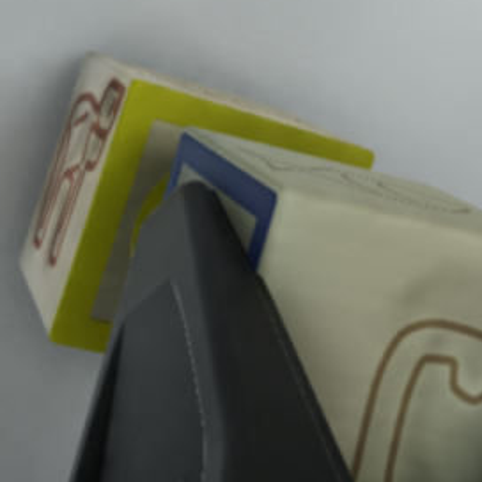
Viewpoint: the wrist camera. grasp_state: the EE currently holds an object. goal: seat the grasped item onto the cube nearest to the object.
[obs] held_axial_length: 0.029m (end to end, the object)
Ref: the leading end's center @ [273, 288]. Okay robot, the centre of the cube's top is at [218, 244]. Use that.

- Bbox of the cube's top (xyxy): [46, 76, 378, 397]
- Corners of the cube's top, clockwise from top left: [133, 76], [378, 151], [296, 397], [46, 343]
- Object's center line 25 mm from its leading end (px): [373, 376]
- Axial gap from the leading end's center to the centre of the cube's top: 7 mm
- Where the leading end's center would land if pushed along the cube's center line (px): [253, 269]
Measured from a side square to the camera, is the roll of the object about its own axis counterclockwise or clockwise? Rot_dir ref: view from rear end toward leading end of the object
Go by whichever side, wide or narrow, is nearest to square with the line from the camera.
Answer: Counterclockwise
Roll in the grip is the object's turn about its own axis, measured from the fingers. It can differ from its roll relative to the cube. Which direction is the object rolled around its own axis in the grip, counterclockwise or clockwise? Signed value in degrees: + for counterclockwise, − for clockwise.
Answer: 0
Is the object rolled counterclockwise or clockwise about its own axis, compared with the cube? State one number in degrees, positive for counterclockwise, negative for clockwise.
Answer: 2
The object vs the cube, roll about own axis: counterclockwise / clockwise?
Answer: Counterclockwise
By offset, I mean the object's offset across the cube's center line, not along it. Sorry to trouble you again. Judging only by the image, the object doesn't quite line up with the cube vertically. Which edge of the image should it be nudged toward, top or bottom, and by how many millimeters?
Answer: Top, 3 mm
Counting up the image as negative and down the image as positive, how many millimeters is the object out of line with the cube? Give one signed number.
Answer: +3 mm
